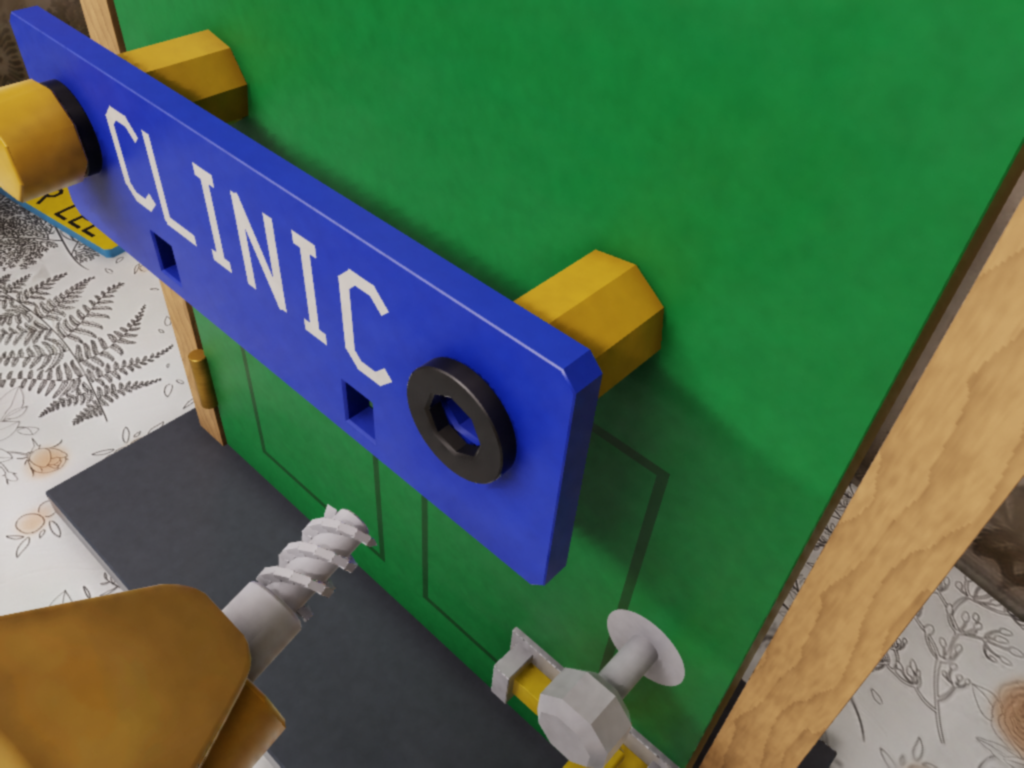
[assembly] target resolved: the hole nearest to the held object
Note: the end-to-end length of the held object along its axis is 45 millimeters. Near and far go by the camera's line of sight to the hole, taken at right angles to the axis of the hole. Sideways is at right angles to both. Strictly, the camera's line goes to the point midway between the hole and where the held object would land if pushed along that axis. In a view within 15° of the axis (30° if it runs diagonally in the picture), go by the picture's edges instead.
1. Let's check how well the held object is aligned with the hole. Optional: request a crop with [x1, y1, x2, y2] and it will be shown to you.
[150, 310, 570, 730]
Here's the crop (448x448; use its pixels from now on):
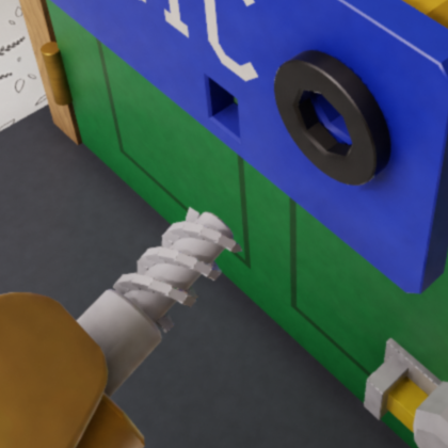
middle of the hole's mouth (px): (322, 125)
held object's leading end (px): (219, 225)
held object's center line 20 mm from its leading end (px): (120, 329)
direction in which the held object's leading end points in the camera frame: [0.59, -0.64, 0.50]
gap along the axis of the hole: 24.2 mm
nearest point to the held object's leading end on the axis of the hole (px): (206, 207)
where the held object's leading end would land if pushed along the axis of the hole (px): (334, 140)

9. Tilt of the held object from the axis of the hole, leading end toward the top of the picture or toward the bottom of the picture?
up

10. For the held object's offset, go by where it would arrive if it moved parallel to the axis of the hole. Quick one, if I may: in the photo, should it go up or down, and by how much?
Up, 3.3 mm

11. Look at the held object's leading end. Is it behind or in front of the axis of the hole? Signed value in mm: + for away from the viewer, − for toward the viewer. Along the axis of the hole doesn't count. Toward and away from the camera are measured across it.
-0.2
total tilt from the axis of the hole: 11 deg
